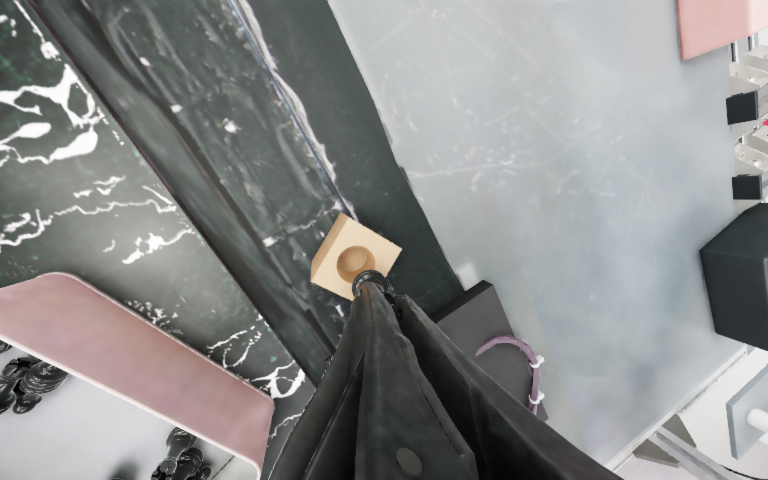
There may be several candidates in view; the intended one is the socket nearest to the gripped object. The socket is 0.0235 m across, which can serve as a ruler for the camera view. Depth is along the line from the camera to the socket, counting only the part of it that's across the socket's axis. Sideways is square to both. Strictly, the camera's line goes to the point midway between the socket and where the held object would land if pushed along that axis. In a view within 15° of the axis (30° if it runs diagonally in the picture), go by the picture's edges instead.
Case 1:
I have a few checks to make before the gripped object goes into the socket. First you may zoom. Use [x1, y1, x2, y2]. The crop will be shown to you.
[320, 220, 420, 320]
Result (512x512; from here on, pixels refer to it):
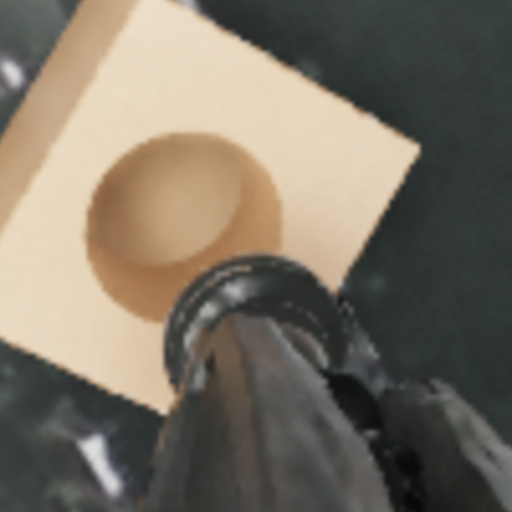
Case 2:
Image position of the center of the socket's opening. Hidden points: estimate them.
(186, 229)
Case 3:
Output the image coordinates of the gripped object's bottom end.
(251, 338)
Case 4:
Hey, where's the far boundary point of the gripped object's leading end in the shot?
(293, 409)
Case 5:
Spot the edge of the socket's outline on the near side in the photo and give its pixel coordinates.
(136, 145)
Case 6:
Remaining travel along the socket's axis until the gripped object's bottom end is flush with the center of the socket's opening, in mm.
17.7 mm
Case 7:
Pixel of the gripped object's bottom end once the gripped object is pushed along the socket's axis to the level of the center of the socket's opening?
(220, 287)
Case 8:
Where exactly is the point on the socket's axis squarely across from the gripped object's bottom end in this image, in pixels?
(212, 274)
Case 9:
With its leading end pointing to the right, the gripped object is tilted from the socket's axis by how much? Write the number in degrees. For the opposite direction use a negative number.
0
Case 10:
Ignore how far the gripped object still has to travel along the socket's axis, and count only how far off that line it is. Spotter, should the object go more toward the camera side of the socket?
Yes
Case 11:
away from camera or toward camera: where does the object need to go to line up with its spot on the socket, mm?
toward camera, 8.4 mm
